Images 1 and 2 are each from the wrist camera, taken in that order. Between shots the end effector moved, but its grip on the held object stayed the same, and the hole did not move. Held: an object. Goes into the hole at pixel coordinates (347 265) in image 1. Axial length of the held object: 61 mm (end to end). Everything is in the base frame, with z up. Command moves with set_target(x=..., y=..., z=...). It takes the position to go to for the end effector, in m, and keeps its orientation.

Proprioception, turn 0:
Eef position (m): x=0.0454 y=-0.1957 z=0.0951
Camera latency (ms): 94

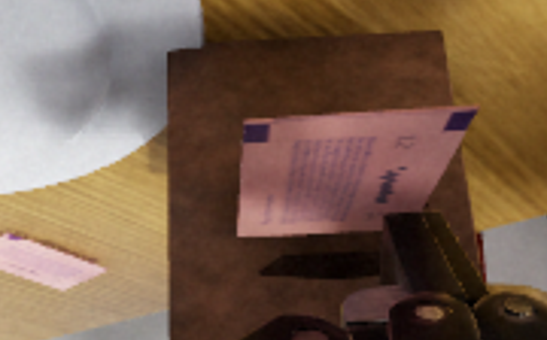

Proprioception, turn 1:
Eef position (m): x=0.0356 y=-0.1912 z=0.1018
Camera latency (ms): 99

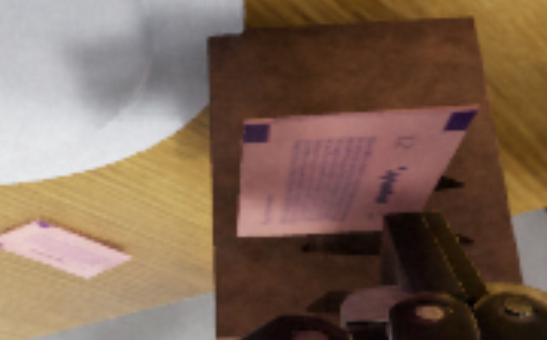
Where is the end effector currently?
x=0.0356 y=-0.1912 z=0.1018
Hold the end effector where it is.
set_target(x=0.0356, y=-0.1912, z=0.1018)
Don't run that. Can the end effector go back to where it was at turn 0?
set_target(x=0.0454, y=-0.1957, z=0.0951)
